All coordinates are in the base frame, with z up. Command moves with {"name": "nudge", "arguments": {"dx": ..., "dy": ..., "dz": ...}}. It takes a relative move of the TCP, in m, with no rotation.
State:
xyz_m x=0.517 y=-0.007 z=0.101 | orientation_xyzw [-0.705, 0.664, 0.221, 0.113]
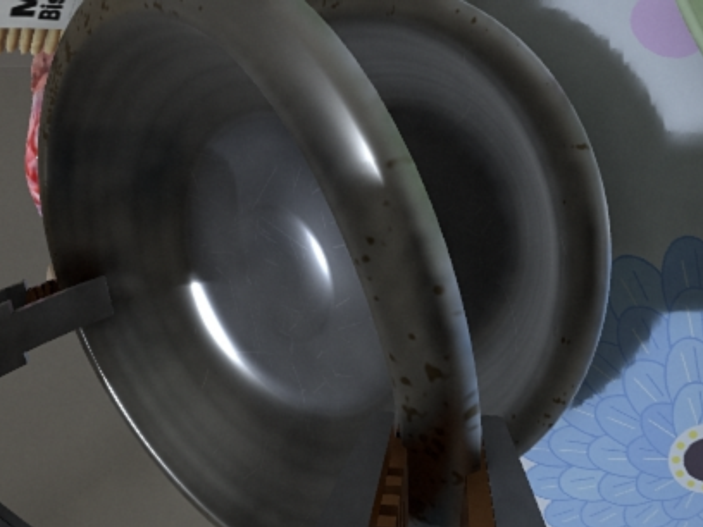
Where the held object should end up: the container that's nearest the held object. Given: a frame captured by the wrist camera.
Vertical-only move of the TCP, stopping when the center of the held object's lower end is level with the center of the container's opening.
{"name": "nudge", "arguments": {"dx": 0.000, "dy": 0.000, "dz": -0.008}}
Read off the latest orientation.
[-0.705, 0.664, 0.221, 0.113]
